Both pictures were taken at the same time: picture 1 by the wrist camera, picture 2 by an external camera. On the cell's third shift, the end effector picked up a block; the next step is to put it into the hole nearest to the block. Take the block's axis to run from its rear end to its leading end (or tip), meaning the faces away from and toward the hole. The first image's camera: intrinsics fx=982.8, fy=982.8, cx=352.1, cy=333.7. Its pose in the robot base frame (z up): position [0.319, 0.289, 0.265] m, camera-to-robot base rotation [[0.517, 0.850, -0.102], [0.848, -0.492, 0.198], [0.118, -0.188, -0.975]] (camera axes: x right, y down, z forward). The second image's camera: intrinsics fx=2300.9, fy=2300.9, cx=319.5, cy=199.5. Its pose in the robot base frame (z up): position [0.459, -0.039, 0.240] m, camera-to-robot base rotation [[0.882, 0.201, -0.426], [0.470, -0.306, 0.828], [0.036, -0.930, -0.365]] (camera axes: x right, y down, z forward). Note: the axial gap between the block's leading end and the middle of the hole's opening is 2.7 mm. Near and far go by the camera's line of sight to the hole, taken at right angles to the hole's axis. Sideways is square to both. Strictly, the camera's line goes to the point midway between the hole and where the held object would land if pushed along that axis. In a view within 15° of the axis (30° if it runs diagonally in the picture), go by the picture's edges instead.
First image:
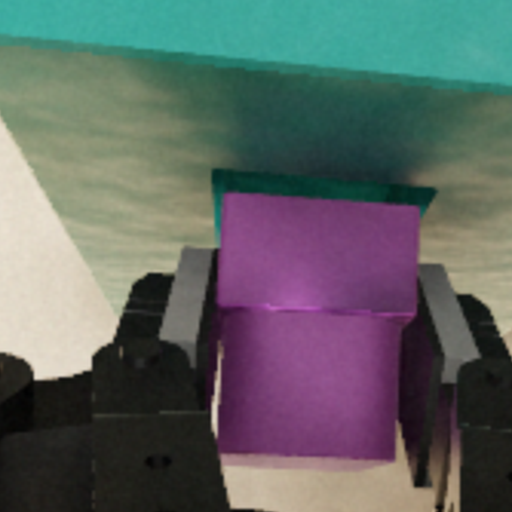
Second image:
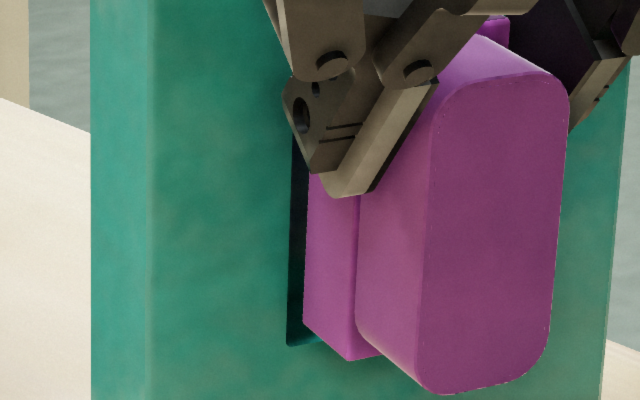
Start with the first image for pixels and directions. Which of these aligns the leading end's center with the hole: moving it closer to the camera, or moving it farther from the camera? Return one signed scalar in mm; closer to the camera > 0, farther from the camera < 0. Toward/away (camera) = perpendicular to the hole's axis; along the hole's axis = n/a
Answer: -2.8
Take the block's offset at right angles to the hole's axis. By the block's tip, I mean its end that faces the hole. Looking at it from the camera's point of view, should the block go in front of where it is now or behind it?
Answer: behind
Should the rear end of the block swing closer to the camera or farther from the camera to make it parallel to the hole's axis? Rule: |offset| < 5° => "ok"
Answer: ok
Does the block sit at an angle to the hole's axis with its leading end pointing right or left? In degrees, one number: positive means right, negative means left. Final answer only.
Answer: -0.7
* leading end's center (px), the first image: (308, 249)
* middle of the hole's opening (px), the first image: (310, 240)
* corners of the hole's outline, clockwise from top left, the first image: (210, 167), (439, 188), (378, 289), (218, 277)
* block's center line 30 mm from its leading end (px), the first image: (300, 412)
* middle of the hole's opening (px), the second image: (374, 168)
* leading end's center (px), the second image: (380, 159)
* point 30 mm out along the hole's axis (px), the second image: (456, 223)
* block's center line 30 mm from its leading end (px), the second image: (464, 218)
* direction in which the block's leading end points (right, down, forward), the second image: [-0.48, -0.36, 0.80]
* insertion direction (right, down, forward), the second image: [-0.46, -0.34, 0.82]
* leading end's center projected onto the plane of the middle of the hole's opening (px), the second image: (373, 154)
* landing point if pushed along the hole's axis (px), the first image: (309, 235)
